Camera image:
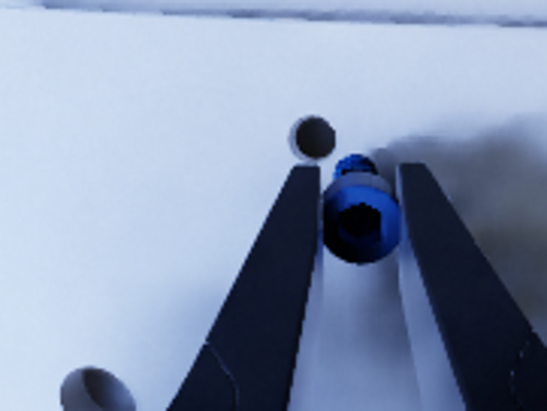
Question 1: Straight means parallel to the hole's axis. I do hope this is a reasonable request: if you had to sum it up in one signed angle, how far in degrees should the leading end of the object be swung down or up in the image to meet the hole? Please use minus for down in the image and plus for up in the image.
-12°
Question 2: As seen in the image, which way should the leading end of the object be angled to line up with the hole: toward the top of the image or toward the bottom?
bottom
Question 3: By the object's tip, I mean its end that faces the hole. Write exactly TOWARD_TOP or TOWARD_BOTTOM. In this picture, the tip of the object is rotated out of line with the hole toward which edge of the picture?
TOWARD_TOP
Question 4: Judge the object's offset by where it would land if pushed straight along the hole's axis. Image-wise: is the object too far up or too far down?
Too far down
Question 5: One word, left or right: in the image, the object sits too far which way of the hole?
right
